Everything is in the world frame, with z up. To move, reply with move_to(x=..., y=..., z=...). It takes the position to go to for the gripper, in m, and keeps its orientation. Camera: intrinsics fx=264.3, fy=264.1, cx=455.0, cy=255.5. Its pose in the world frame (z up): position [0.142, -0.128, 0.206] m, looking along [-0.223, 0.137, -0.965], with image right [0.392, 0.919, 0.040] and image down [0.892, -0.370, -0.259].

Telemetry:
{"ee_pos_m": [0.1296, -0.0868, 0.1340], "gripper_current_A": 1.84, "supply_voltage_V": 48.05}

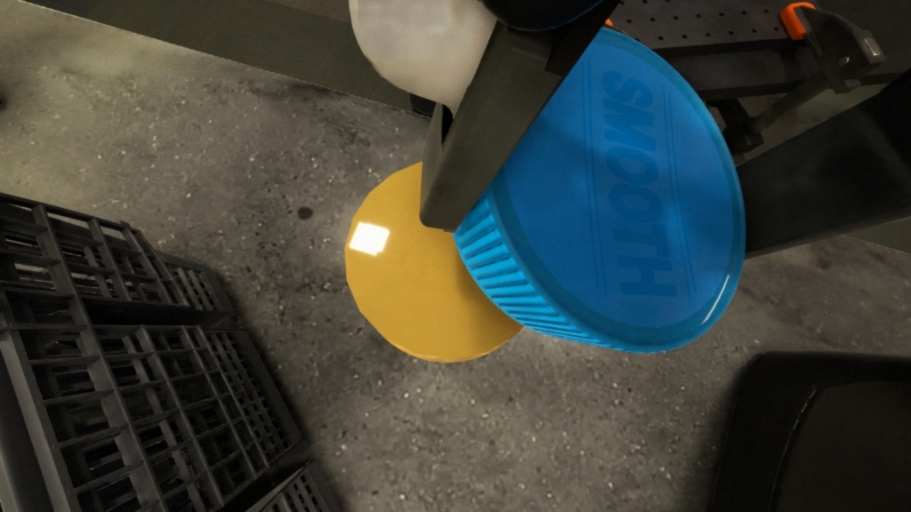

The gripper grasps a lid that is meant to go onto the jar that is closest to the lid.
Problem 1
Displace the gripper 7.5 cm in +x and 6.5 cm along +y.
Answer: move_to(x=0.2046, y=-0.0218, z=0.1340)
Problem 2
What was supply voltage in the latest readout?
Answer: 48.05 V
